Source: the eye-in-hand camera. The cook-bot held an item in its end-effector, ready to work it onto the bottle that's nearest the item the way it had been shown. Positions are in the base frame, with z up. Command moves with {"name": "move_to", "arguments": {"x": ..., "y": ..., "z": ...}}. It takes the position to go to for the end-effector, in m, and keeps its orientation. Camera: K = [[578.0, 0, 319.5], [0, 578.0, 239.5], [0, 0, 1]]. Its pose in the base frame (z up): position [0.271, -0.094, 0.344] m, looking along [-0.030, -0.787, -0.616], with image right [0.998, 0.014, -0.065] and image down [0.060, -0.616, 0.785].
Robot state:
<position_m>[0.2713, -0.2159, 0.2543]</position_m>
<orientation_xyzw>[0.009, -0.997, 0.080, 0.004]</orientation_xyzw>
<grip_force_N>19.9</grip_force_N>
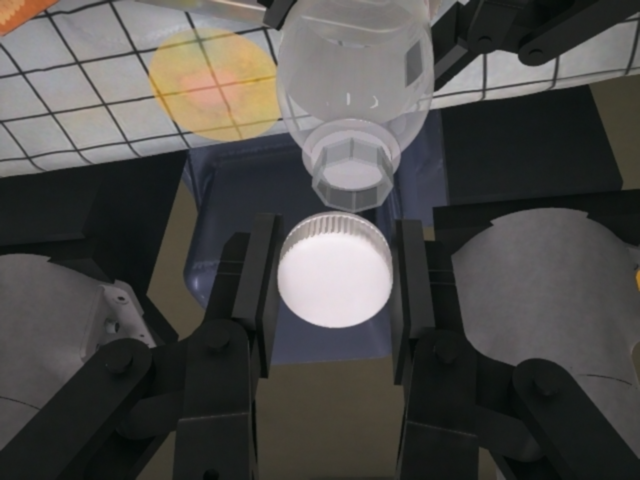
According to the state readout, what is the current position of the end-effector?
[0.2713, -0.2159, 0.2543]
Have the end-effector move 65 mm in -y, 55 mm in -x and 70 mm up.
{"name": "move_to", "arguments": {"x": 0.2163, "y": -0.2809, "z": 0.3243}}
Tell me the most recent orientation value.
[0.009, -0.997, 0.080, 0.004]
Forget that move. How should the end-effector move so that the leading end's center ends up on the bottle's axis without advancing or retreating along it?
{"name": "move_to", "arguments": {"x": 0.2750, "y": -0.2177, "z": 0.2543}}
